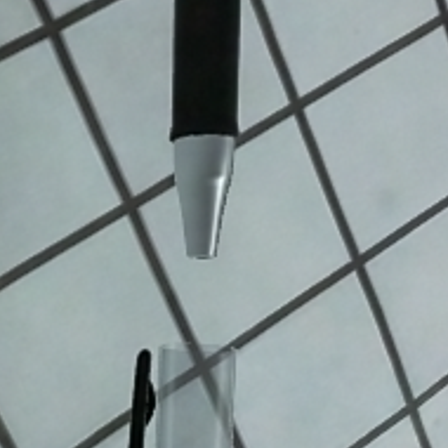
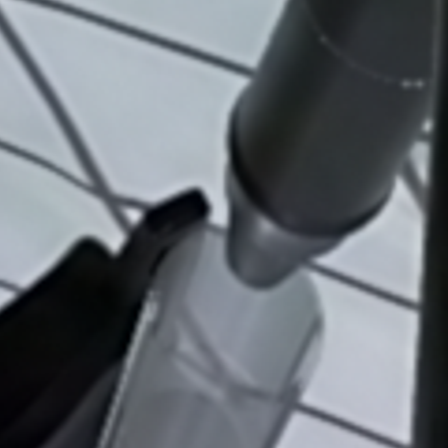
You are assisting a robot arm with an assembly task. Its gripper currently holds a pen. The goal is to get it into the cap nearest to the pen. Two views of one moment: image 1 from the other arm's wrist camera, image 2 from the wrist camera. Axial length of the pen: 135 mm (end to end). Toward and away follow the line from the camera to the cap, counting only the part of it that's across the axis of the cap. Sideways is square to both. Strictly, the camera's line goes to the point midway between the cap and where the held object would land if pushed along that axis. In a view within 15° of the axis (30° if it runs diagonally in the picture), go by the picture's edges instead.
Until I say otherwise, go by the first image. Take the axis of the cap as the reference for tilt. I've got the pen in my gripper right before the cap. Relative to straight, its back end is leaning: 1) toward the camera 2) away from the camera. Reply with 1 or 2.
2

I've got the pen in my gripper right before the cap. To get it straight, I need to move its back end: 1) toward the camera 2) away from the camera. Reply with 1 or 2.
1
